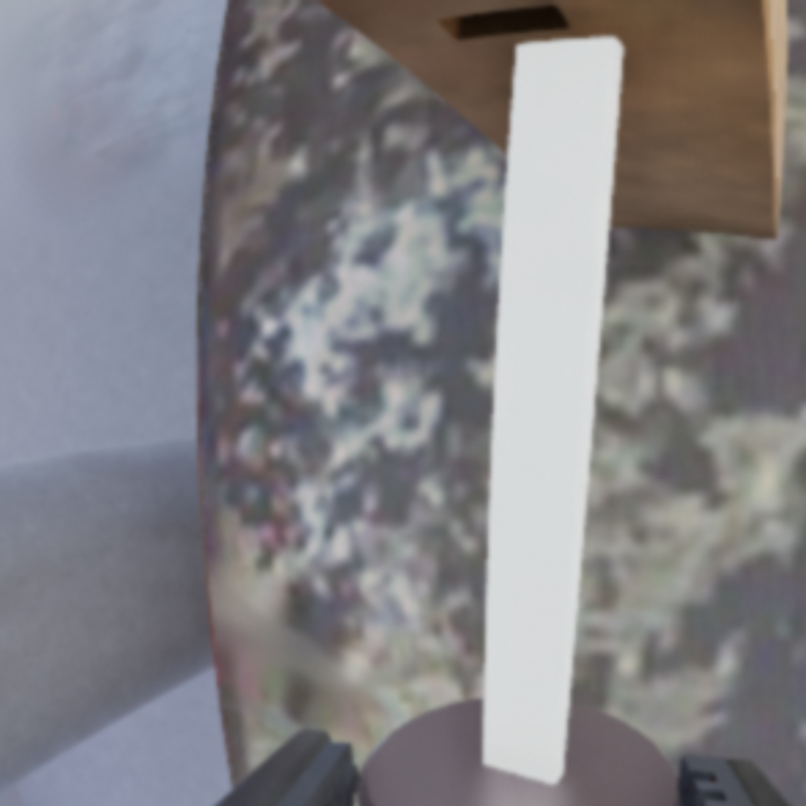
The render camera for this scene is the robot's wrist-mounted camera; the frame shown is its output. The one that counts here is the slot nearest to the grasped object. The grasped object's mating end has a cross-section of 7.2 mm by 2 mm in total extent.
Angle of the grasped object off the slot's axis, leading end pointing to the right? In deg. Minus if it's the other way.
-1

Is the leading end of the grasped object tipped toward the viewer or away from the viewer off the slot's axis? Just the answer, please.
Toward

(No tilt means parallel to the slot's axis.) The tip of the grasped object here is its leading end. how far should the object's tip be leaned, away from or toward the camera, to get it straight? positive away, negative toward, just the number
+7°

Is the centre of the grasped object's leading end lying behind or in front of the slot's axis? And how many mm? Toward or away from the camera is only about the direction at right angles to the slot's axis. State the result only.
3 mm in front

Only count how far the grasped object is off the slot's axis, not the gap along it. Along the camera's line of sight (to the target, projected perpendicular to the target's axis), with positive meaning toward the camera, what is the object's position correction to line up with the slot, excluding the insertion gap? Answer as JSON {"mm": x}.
{"mm": -3}

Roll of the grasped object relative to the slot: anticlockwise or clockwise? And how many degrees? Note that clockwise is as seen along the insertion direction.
6 degrees anticlockwise

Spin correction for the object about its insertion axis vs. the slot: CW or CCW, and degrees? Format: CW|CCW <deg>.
CW 6

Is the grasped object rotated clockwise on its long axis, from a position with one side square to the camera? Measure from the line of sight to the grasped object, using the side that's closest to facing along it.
No
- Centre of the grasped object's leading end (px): [569, 43]
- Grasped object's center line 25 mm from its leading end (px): [546, 361]
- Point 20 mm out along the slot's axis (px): [481, 253]
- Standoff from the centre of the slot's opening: 3 mm
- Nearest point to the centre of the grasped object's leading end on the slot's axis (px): [500, 54]
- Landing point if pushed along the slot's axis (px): [572, 11]
